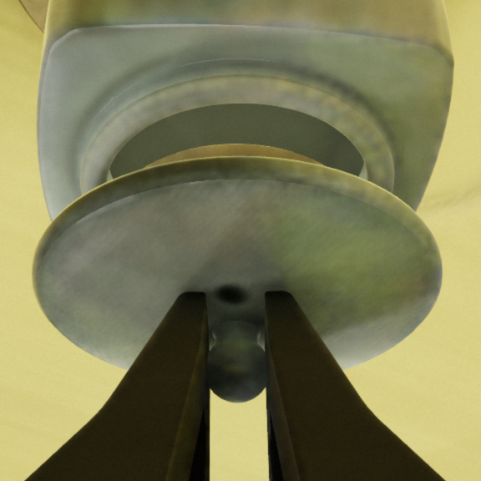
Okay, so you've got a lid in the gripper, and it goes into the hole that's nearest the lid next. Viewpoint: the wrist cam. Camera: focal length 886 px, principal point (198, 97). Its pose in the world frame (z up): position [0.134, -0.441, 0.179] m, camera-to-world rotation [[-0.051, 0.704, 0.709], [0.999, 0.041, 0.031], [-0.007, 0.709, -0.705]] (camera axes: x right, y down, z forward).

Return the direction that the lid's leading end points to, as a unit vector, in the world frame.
[-0.03, 0.00, -1.00]

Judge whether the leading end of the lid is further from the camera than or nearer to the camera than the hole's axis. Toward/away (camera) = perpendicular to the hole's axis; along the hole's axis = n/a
nearer

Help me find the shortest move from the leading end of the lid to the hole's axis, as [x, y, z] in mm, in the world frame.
[3.1, 0.9, 0.0]

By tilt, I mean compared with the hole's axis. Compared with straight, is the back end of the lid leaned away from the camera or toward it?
Away from the camera

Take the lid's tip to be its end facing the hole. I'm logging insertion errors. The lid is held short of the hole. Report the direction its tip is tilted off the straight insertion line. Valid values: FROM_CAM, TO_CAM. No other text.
TO_CAM

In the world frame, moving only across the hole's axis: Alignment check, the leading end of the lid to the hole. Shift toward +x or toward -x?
+x

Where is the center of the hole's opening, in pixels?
(237, 199)

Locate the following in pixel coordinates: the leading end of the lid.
(234, 221)

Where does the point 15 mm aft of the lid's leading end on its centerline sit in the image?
(236, 314)

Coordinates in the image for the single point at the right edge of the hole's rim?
(372, 195)

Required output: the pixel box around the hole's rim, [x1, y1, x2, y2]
[104, 107, 371, 273]

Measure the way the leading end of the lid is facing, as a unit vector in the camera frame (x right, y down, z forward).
[0.01, -0.73, 0.68]

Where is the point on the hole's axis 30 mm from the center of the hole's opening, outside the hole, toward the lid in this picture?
(243, 381)

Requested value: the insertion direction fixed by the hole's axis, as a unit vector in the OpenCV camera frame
[0.01, -0.71, 0.70]

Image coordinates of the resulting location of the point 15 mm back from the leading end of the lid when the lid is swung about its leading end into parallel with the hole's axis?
(236, 312)

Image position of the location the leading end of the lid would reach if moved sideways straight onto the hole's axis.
(238, 234)

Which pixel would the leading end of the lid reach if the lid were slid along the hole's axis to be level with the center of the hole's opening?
(233, 185)
